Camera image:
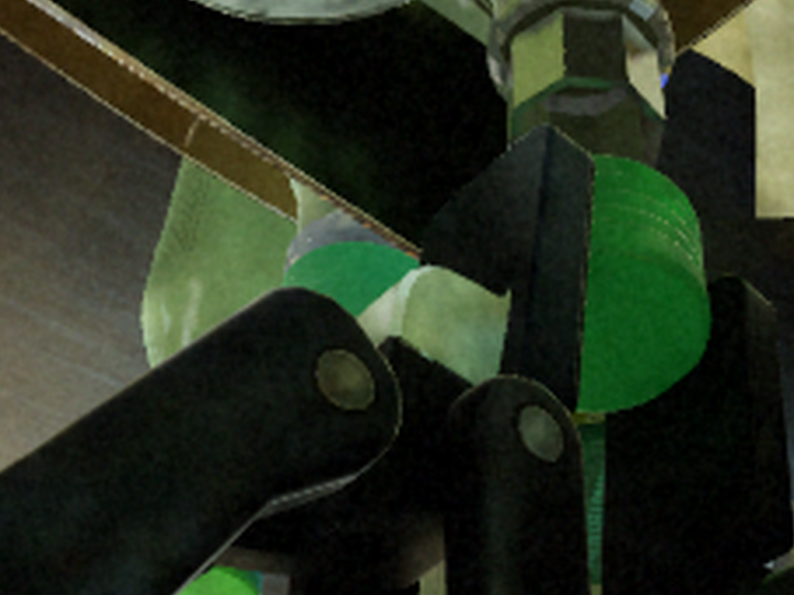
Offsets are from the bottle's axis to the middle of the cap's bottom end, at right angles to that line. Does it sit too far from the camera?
Yes.

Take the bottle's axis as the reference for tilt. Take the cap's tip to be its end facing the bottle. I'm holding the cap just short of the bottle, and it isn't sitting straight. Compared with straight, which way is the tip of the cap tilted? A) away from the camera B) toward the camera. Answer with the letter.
A

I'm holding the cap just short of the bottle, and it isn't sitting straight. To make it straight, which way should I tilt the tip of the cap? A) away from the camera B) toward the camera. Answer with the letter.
B

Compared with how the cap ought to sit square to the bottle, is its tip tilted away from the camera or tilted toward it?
Away from the camera
